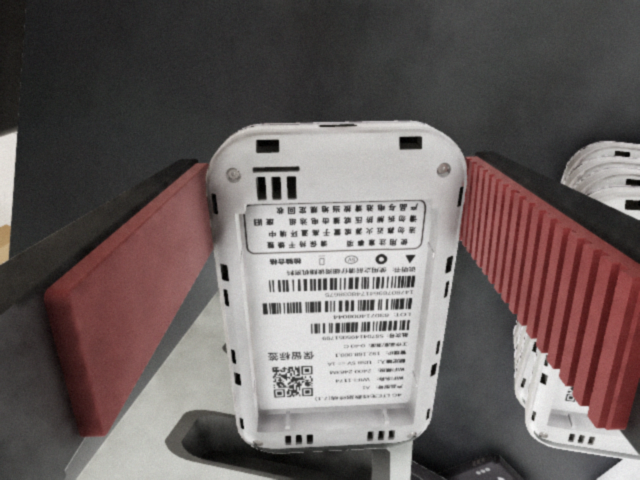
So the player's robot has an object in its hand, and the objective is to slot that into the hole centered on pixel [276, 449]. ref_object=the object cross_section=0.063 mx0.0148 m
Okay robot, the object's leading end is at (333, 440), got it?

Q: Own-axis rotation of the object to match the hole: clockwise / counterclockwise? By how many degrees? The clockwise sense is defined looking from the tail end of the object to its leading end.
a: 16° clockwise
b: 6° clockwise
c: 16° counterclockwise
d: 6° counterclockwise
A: a
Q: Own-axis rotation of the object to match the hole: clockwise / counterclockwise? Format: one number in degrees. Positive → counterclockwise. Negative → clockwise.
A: -16
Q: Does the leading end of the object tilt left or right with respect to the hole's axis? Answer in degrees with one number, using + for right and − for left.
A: 1
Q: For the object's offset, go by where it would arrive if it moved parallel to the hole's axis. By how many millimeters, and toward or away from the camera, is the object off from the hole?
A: 1 mm away from the camera.
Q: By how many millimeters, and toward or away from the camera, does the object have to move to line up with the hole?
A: 1 mm toward the camera.
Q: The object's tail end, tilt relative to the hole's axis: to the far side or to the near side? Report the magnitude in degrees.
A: 1° to the near side
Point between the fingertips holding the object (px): (335, 196)
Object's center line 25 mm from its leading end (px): (334, 387)
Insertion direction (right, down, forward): [0.00, 0.89, 0.46]
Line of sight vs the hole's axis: 39°
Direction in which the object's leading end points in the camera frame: [0.01, 0.88, 0.48]
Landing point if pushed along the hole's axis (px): (333, 445)
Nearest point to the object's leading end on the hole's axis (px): (276, 443)
